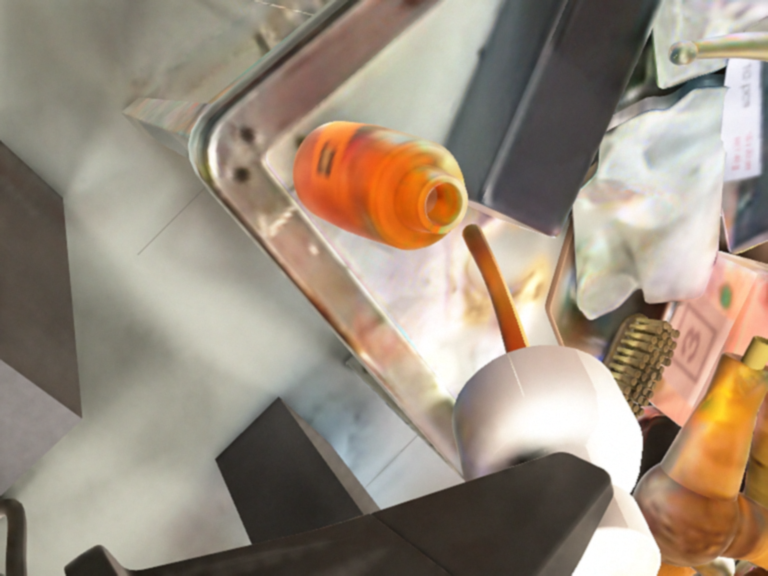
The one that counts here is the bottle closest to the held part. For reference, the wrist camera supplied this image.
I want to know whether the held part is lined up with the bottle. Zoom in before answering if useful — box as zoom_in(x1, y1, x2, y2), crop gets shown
zoom_in(400, 130, 570, 300)
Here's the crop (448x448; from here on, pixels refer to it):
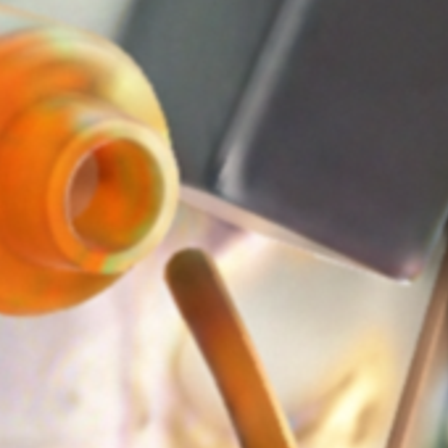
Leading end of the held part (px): (189, 269)
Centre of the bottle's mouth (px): (115, 196)
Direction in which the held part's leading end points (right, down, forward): [-0.05, -0.50, 0.86]
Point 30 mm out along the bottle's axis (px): (247, 238)
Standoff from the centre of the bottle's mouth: 12 mm
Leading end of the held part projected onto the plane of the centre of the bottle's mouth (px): (141, 252)
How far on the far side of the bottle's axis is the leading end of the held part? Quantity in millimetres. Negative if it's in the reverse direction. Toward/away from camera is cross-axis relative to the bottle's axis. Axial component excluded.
+7
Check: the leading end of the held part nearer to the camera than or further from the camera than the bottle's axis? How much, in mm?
7 mm further
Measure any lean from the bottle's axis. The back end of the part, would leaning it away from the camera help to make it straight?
Yes
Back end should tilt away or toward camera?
away
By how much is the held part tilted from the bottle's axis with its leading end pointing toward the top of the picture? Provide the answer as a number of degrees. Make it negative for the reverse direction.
+20
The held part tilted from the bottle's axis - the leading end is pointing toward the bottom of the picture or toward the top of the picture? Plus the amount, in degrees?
20° up
